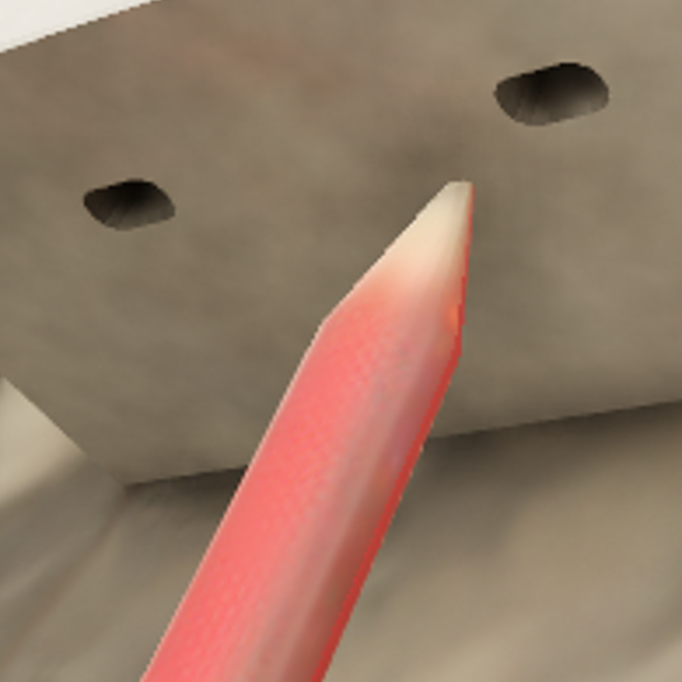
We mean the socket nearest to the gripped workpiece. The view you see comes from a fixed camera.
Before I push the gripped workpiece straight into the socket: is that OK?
No. Tilt the gripped workpiece's rear end 3 deg right and 7 deg towards the camera, pivoting on its leading end. Move the gripped workpiece 4.5 mm right and 5.2 mm towards the camera. Then push it straight in.

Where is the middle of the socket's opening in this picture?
(551,95)

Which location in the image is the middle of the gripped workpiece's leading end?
(460,186)

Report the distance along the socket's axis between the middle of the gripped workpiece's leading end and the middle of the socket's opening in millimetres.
8.4 mm

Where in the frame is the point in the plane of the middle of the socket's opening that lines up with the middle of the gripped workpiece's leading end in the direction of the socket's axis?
(489,114)
